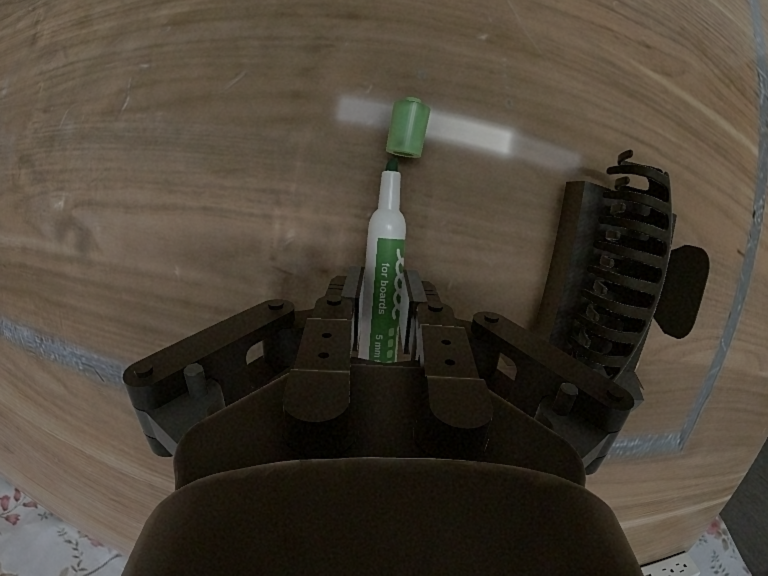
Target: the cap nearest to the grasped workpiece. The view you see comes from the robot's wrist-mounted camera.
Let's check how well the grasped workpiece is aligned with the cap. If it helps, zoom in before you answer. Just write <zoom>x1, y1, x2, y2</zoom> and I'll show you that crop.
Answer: <zoom>350, 120, 450, 220</zoom>
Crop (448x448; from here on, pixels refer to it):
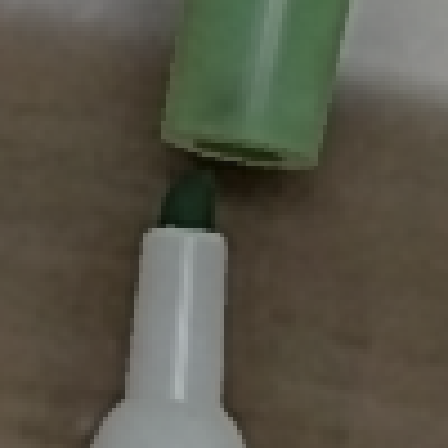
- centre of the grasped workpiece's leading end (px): (199, 168)
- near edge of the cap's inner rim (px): (240, 144)
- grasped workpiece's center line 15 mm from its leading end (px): (187, 320)
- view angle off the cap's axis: 82°
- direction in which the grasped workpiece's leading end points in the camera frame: [0.07, -0.98, -0.17]
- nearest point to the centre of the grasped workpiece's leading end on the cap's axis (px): (232, 182)
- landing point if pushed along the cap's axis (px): (205, 136)
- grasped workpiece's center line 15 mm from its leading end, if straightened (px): (171, 318)

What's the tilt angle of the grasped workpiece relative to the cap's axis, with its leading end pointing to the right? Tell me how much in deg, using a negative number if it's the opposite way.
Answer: -6

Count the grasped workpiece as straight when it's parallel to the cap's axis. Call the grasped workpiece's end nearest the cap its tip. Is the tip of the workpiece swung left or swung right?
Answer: It's swung left.

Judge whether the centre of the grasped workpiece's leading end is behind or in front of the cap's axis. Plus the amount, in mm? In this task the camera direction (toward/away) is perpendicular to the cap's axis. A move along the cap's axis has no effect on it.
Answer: Can't tell exactly from this view: somewhere between 14 mm in front and 1 mm in front. I'd look again from closer, or from another side.
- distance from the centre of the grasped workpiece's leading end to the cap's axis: 7 mm
